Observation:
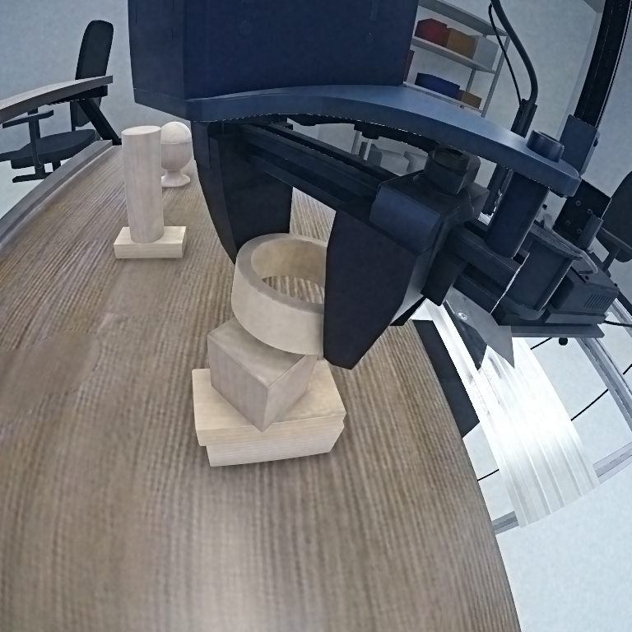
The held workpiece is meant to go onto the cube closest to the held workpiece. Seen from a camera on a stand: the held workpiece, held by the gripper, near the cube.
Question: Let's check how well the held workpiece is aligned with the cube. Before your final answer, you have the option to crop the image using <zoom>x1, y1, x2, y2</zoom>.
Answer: <zoom>140, 230, 400, 490</zoom>
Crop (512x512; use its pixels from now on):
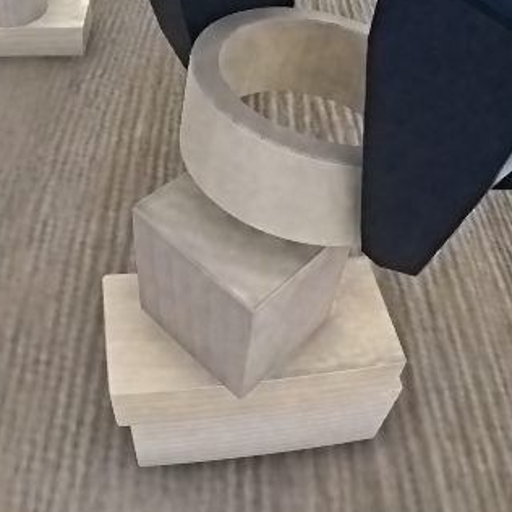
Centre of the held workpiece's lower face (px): [306, 150]
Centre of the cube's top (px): [248, 211]
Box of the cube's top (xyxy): [127, 131, 366, 313]
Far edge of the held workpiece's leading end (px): [313, 83]
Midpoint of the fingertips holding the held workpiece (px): [322, 127]
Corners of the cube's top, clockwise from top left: [127, 202], [245, 131], [366, 217], [252, 313]
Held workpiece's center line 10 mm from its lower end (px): [321, 100]
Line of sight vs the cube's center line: 42.7 degrees
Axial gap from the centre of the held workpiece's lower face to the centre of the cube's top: 12 mm
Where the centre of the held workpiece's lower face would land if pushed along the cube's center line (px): [296, 202]
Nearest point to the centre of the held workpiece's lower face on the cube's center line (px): [254, 158]
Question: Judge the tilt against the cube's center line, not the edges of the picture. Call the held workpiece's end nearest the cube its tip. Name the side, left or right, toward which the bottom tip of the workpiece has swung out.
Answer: left
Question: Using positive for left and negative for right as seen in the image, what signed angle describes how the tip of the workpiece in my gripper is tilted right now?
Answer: 3.9°
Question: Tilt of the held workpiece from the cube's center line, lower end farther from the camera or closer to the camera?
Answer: Closer
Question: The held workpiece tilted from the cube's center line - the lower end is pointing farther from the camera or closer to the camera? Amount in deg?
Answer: 3.9 degrees closer
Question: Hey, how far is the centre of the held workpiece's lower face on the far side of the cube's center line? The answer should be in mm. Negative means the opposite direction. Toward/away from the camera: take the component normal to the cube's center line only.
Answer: 4
